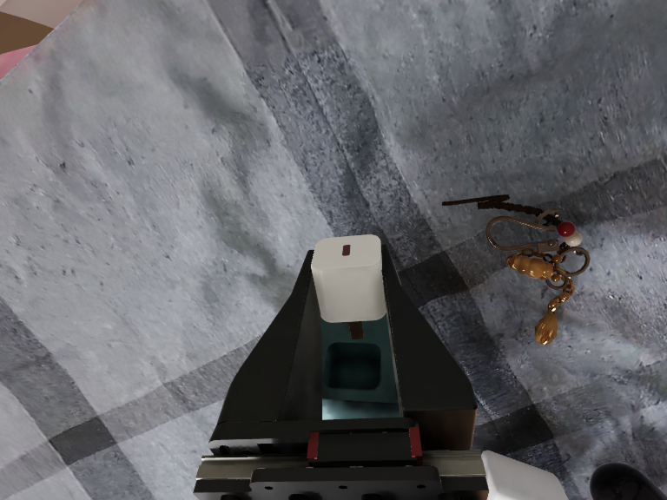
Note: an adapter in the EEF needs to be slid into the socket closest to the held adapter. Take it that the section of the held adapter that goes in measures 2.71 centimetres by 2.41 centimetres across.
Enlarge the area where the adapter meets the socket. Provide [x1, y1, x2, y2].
[210, 220, 460, 470]
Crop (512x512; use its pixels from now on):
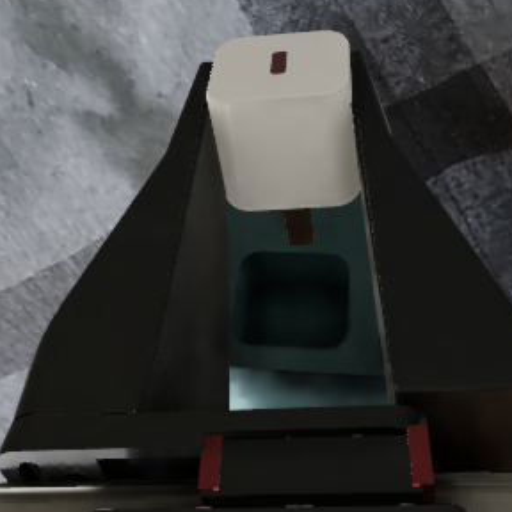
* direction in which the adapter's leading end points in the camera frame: [0.14, 0.85, 0.51]
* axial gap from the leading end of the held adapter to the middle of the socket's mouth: 20 mm

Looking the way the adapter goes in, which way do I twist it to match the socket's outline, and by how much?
Clockwise, 4°
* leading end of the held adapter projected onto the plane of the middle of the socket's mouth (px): (309,268)
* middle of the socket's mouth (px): (291,297)

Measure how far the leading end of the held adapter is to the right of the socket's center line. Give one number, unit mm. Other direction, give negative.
6

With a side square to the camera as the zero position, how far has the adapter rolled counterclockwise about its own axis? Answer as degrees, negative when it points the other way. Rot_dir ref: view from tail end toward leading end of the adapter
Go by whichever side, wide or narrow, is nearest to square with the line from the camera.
-7

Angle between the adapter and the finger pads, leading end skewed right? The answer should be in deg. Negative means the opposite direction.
0

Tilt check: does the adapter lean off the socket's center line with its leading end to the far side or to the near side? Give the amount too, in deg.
14° to the near side
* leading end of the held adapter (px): (302,223)
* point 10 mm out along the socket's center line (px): (286,277)

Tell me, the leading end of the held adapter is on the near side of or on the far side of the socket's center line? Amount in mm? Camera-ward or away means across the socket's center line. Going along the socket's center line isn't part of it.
7 mm to the far side

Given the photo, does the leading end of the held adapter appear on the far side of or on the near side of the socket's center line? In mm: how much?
7 mm to the far side
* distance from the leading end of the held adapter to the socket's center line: 9 mm
